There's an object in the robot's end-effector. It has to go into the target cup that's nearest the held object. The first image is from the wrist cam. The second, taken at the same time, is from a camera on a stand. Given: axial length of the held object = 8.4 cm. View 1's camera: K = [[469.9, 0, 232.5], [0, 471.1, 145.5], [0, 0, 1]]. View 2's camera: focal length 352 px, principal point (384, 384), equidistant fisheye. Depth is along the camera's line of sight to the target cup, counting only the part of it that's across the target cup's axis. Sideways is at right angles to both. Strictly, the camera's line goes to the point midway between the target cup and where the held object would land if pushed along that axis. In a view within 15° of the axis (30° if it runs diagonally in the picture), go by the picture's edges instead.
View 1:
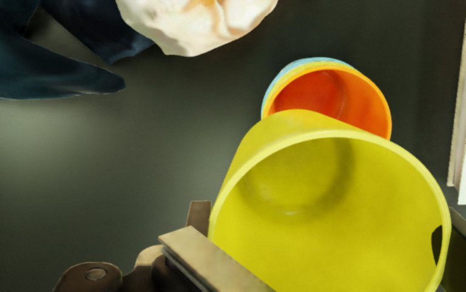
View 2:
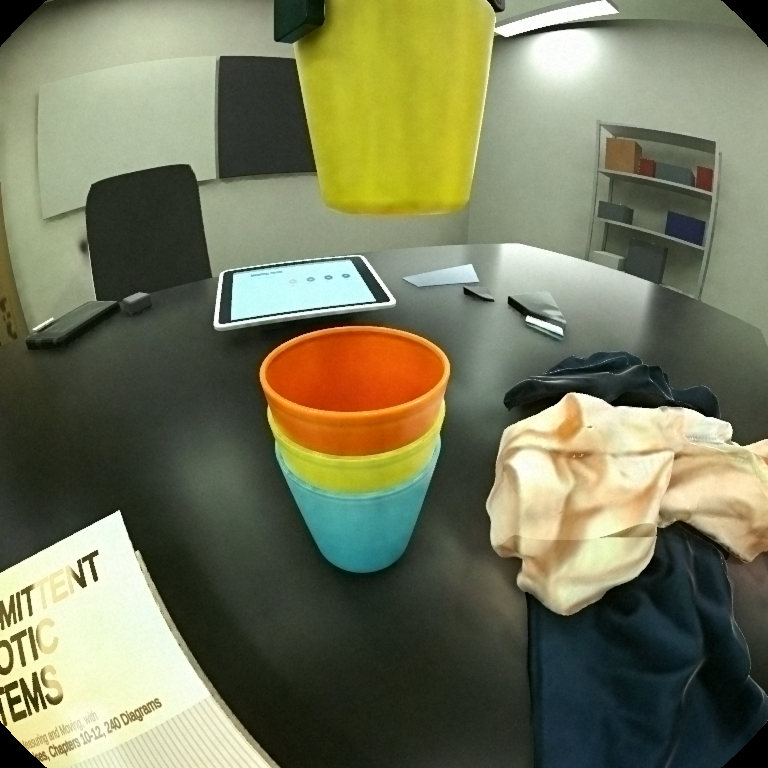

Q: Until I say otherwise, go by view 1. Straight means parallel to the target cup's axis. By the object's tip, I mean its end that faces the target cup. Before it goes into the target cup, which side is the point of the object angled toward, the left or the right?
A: It's angled toward the left.
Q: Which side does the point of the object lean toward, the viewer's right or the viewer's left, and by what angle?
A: The viewer's left, 4°
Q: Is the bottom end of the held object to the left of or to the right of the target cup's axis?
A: Left
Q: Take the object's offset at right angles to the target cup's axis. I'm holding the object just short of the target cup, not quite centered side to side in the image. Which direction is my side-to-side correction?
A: Rightward.
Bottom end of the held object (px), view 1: (293, 164)
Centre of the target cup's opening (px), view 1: (326, 130)
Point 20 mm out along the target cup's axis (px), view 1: (331, 140)
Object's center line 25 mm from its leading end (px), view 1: (300, 183)
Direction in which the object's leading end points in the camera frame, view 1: [-0.01, -0.28, 0.96]
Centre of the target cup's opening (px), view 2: (354, 359)
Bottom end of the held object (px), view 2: (395, 209)
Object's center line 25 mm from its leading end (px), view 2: (395, 149)
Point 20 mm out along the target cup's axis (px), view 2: (353, 313)
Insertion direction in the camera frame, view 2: [-0.01, 0.86, 0.51]
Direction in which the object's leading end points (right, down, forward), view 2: [0.02, 0.83, 0.56]
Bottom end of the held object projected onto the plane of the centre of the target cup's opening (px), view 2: (393, 342)
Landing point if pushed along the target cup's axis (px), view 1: (285, 131)
